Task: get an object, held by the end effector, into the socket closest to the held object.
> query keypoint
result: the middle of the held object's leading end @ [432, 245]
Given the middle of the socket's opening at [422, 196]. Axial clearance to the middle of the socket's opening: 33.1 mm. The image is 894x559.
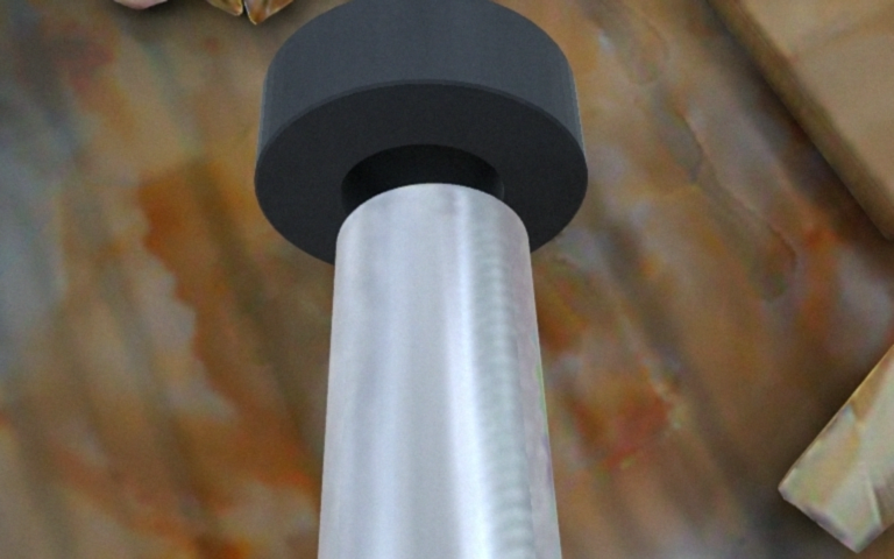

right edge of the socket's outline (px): [504, 194]
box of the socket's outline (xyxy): [340, 144, 504, 241]
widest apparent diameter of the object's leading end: 191 px
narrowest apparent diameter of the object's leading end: 119 px
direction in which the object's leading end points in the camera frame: [-0.03, -0.81, 0.59]
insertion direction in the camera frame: [-0.03, -0.86, 0.51]
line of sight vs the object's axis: 52 degrees
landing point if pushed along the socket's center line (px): [429, 126]

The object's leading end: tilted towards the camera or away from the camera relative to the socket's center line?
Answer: away

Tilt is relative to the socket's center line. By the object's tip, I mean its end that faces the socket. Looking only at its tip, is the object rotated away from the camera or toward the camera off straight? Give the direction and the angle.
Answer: Away from the camera, 6°

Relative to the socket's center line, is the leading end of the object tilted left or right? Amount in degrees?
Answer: 0 degrees

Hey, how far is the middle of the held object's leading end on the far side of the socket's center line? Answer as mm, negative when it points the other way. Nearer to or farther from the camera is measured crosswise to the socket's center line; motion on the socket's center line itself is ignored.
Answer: -27.8
